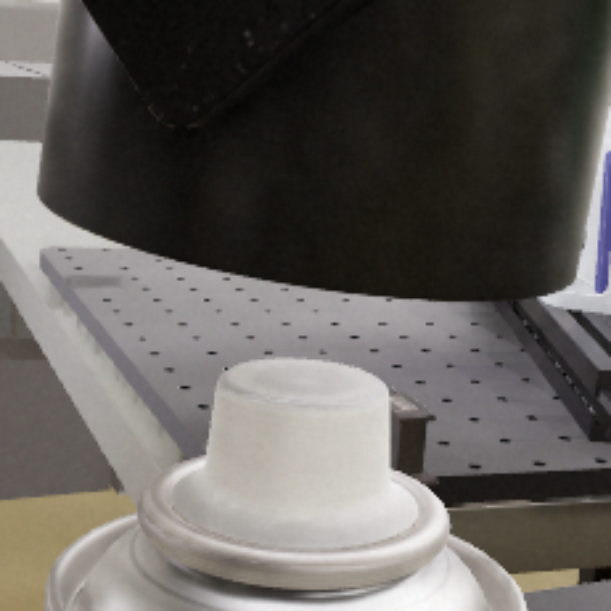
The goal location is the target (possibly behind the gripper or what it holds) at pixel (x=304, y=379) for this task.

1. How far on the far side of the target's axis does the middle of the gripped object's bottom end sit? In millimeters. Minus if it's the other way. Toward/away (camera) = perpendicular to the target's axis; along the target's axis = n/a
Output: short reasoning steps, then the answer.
Bottom at [309, 226], target at [304, 379]
Gap along the axis ≈ 16.3 mm
Pushed straight on, it lands at [297, 388]
Its miss has a component of 9.4 px closer to the camera
Scale that way ≈ 2.76 px/mm
Offset = 9.4 / 2.76 = 3.4 mm
=> -3.4
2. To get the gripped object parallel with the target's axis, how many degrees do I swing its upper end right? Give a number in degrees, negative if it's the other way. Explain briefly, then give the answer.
Bottom at [309, 226]
10 mm back along its center line: [325, 124]
If it were straight, that would be at [317, 123]
The difference has a component of 8.8 px right
At about 10.51 px/mm, that's 8.8 / 10.51 = 0.8 mm
Its upper end leans asin(0.8 / 10) = 5° that way, so its bottom points left
=> -5
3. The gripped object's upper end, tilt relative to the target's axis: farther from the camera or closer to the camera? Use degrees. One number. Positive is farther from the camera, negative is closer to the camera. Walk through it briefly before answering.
If it were straight, the gripped object would be seen about 80° from end-on
It's seen about 79° from end-on
Its upper end leans 80 - 79 = 1° closer to the camera, so its bottom points farther from the camera
=> -1
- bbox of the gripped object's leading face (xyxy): [35, 169, 573, 303]
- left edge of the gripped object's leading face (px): [41, 184]
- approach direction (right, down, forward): [-0.08, 0.97, 0.22]
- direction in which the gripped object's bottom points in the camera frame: [-0.16, 0.96, 0.24]
